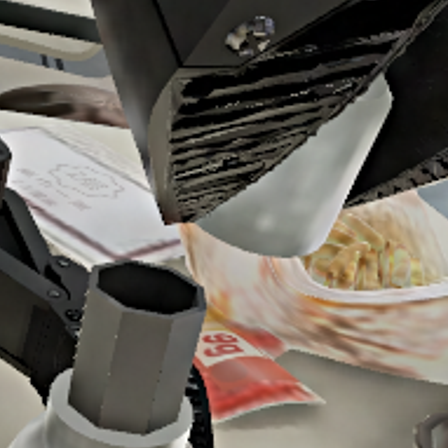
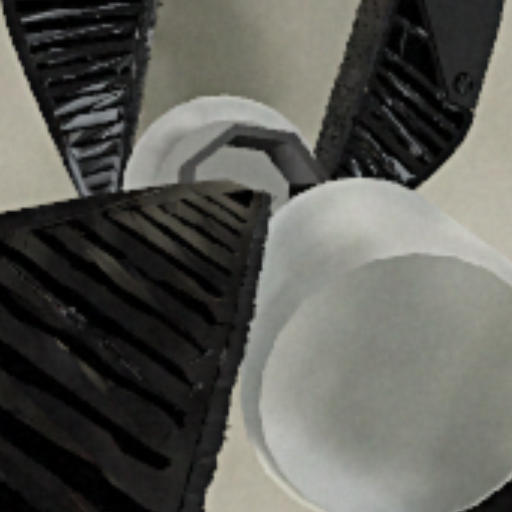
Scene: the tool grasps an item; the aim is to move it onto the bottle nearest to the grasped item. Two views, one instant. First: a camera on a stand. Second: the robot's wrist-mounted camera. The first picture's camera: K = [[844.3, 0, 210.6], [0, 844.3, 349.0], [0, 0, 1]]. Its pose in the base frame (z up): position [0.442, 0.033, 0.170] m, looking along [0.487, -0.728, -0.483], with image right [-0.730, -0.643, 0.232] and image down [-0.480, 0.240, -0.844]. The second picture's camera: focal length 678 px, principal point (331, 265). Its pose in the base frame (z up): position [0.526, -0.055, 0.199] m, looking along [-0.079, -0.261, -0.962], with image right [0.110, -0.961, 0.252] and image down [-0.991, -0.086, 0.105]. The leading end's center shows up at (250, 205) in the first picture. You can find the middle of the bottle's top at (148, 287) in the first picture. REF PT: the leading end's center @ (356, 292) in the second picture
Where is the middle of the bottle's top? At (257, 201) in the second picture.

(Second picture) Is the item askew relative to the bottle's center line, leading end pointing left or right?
Right
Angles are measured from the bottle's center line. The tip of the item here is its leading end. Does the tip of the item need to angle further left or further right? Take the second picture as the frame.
Further left
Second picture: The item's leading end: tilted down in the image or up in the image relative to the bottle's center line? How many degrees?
10° up
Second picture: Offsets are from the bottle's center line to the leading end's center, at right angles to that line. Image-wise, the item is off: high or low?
Low
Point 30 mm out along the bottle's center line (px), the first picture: (186, 116)
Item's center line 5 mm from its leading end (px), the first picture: (261, 180)
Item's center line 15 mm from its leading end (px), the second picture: (381, 342)
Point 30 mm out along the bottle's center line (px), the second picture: (303, 206)
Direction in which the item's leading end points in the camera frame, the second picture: [-0.13, -0.28, 0.95]
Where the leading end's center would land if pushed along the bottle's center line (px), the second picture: (320, 274)
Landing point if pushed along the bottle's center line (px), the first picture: (224, 300)
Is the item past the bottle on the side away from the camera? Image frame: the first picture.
Yes
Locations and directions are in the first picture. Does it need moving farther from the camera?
No.
